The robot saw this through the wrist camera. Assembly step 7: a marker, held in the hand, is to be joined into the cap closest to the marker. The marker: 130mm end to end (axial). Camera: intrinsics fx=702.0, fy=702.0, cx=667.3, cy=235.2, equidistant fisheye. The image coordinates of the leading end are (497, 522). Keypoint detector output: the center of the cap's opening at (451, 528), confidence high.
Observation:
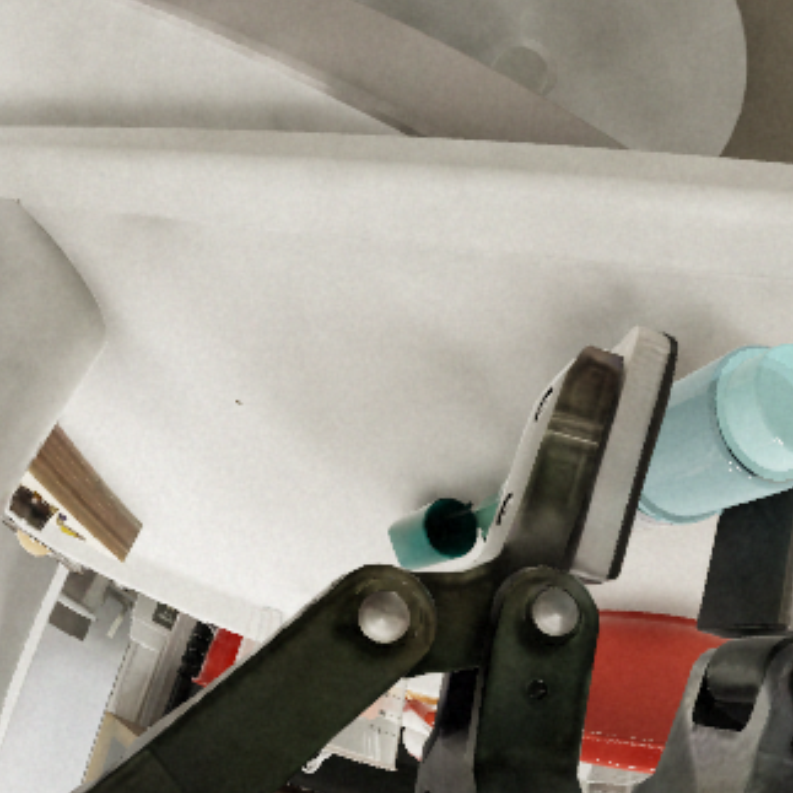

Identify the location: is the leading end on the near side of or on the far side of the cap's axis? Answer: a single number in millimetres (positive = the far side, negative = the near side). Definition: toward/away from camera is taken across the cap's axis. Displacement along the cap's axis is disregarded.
9.3
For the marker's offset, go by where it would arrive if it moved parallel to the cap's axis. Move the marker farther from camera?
No
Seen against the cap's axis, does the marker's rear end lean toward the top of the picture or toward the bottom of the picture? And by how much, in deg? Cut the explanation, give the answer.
0°
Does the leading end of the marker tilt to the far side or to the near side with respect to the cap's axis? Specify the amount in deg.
far side, 14°
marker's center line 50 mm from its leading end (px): (564, 498)
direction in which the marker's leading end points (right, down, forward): [-0.50, 0.46, 0.73]
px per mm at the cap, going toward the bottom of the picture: 3.5
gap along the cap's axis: 9.9 mm
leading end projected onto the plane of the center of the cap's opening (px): (481, 528)
